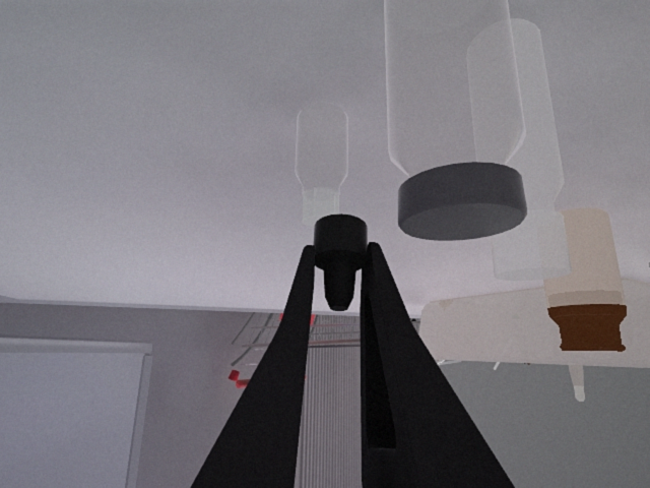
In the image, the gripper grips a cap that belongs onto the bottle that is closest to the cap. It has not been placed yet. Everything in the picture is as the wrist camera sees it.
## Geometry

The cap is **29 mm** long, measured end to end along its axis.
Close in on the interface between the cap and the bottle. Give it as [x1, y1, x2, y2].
[240, 150, 430, 340]
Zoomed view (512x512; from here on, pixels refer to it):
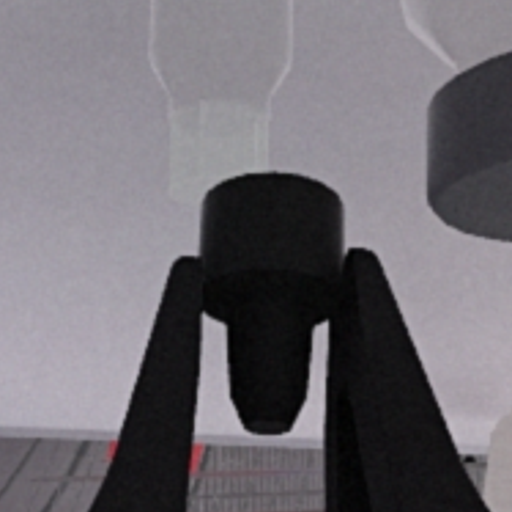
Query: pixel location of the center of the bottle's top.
(218, 193)
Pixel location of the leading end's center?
(272, 208)
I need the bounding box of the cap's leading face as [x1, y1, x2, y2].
[201, 171, 343, 242]
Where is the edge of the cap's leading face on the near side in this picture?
(274, 170)
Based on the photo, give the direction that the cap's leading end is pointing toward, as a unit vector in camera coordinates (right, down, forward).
[0.02, -0.89, 0.46]
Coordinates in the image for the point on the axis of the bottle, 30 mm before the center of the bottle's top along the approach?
(213, 419)
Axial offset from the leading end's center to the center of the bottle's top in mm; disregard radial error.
4 mm
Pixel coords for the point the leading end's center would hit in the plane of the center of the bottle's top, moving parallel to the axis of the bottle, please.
(272, 182)
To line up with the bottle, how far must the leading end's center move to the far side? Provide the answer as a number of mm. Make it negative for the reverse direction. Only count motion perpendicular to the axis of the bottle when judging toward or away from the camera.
5
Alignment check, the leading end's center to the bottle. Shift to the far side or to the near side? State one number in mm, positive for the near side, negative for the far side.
-5
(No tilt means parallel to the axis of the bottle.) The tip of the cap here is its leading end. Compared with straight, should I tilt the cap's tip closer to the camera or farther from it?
Closer to the camera.
